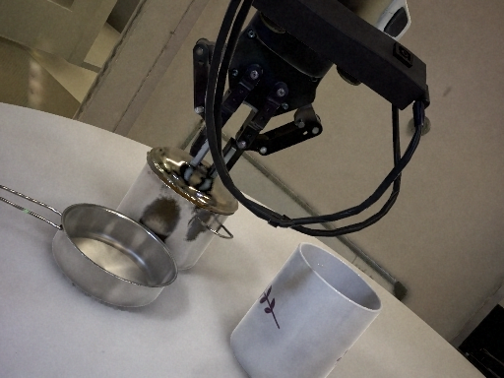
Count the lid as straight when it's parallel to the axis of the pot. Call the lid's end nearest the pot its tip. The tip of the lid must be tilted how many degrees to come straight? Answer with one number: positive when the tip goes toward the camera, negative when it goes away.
+2°
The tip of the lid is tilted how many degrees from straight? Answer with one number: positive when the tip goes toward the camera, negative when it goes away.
-2°
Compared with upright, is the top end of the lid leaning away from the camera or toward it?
toward
